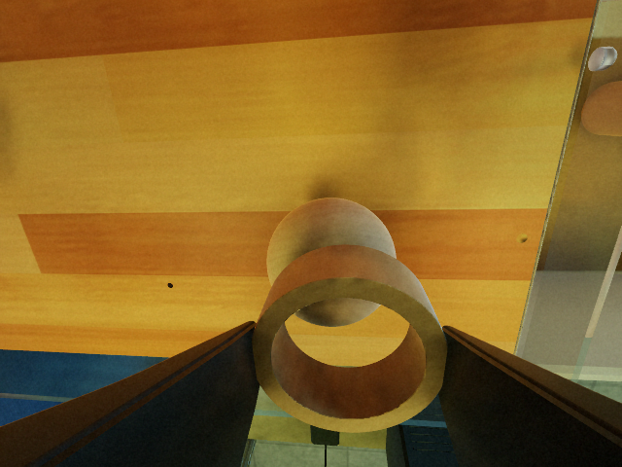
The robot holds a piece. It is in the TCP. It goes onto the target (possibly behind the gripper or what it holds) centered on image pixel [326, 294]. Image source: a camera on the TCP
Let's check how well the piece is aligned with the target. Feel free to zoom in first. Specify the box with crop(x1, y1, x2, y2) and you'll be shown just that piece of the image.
crop(210, 150, 480, 420)
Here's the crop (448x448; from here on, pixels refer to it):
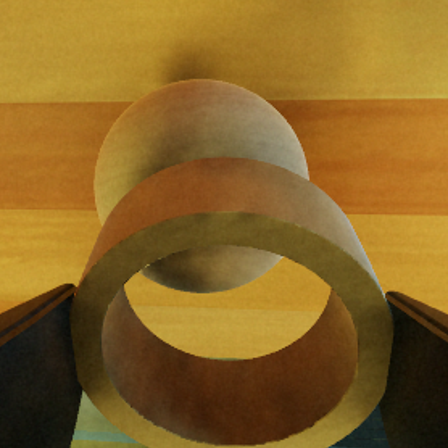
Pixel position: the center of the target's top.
(193, 240)
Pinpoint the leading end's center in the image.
(225, 279)
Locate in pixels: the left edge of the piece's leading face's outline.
(93, 269)
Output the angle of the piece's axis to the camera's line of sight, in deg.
37°
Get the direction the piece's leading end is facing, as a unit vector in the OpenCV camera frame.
[0.09, -0.36, 0.93]
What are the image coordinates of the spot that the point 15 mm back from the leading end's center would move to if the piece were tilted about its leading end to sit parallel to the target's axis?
(224, 351)
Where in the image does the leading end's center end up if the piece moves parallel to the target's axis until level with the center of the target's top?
(225, 265)
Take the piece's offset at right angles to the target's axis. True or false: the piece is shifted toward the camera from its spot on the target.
False
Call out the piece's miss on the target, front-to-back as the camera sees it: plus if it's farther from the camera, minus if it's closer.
+4 mm
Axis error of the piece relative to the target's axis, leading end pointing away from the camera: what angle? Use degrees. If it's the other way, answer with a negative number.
0
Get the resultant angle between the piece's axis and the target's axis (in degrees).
1°
